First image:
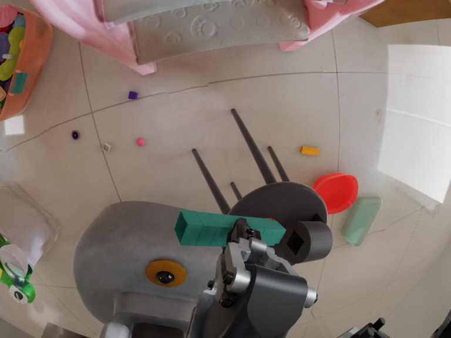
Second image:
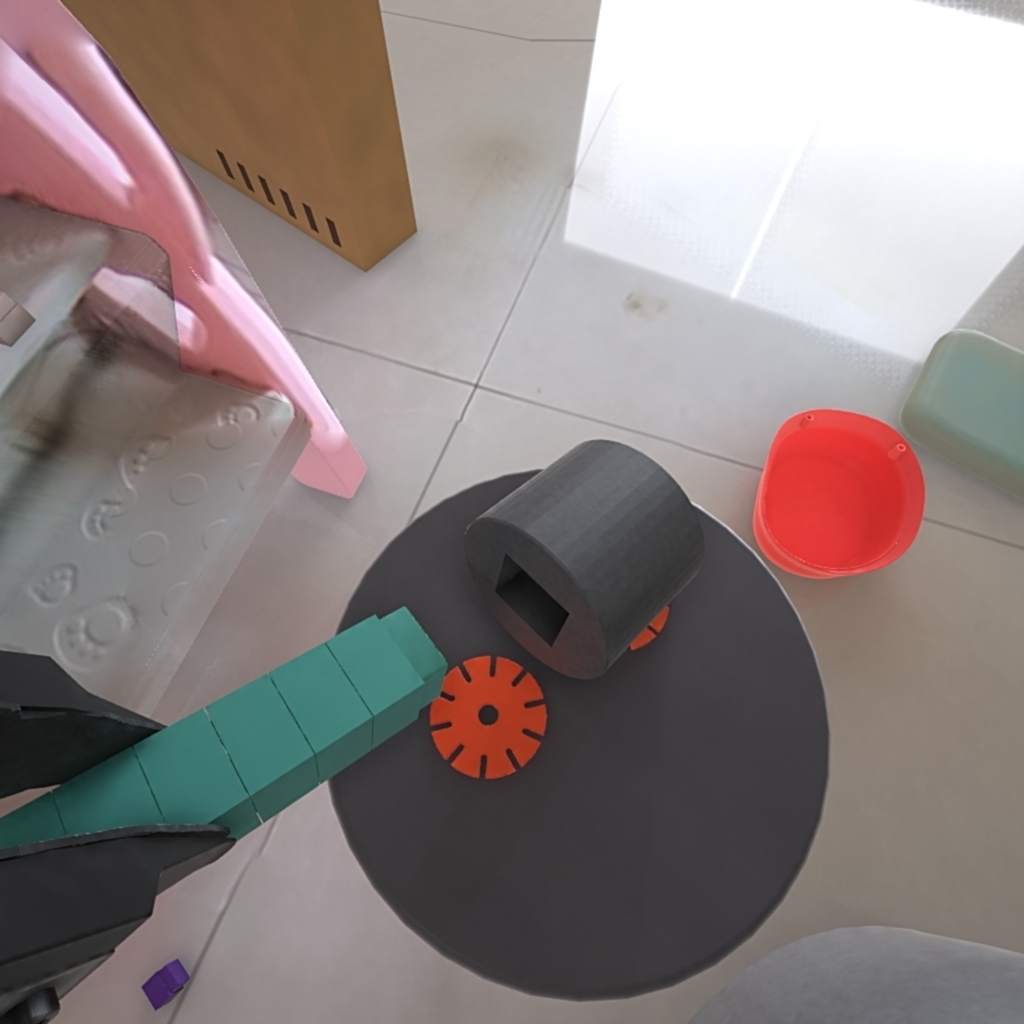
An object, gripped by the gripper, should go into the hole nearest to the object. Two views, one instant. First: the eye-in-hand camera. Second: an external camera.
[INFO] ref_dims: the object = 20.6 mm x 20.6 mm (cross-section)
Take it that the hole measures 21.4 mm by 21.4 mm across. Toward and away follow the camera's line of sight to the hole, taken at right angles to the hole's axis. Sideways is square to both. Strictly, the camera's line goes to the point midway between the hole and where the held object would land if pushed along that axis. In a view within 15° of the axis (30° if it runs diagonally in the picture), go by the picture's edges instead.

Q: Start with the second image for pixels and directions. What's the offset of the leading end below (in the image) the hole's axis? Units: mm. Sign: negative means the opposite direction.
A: -7.7
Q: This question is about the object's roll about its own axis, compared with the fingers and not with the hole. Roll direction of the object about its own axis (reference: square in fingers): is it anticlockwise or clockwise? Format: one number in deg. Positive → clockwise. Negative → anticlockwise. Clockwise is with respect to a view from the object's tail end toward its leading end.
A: -1
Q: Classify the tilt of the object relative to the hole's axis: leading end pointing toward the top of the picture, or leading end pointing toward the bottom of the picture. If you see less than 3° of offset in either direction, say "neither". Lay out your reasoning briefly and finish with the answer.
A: Leading end at [423, 651]
50 mm back along its center line: [216, 778]
If it were straight, that would be at [235, 807]
The difference has a component of 34.2 px toward the top of the picture
At about 4.91 px/mm, that's 34.2 / 4.91 = 7.0 mm
Its tail end leans asin(7.0 / 50) = 8° that way, so its leading end points toward the bottom of the picture
So: down
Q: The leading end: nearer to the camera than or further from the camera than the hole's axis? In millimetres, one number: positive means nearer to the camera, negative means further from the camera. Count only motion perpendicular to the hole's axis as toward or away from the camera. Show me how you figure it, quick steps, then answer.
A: The second image: leading end at [423, 651], hole at [529, 601]
The first image: leading end at [277, 232], hole at [294, 242]
Let g be the gap along the axis, d the offset away from the second image's camera, and s the offset downward in the second image
s ≈ -7.7 mm
In the second image it looks 27.9 mm out along the axis: 0.91 g + 0.42 d + 0.01 s = 27.9
In the first image it looks -13.0 mm across the axis (down is positive): -0.84 d + 0.55 s = -13.0
Solving: g = 25.9 mm, d = 10.4 mm
So: -10.4
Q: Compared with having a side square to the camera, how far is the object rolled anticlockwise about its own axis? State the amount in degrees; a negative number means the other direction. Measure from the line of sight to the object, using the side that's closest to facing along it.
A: 21
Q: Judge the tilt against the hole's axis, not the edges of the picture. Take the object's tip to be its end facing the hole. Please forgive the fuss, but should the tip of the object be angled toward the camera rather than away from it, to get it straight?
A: Yes
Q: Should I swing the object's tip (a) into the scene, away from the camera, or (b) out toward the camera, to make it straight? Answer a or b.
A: b
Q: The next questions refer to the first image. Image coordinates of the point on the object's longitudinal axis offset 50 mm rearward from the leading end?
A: [241, 231]
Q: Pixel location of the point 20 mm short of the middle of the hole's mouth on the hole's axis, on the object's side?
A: [281, 243]
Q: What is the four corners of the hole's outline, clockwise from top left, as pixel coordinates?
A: [293, 229], [304, 241], [295, 255], [286, 243]
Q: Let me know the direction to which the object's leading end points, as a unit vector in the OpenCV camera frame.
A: [0.82, 0.21, 0.53]
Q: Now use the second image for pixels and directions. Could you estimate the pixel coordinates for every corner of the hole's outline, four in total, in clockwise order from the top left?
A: [505, 552], [569, 613], [551, 647], [494, 591]
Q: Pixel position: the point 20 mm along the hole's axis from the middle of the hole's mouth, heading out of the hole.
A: [471, 652]
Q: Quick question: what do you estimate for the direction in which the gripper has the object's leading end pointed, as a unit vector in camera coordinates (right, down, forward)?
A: [0.75, -0.38, 0.53]
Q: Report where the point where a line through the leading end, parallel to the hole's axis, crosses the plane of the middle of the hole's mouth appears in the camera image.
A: [497, 589]
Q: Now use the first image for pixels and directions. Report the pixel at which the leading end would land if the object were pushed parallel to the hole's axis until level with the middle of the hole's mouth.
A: [294, 231]
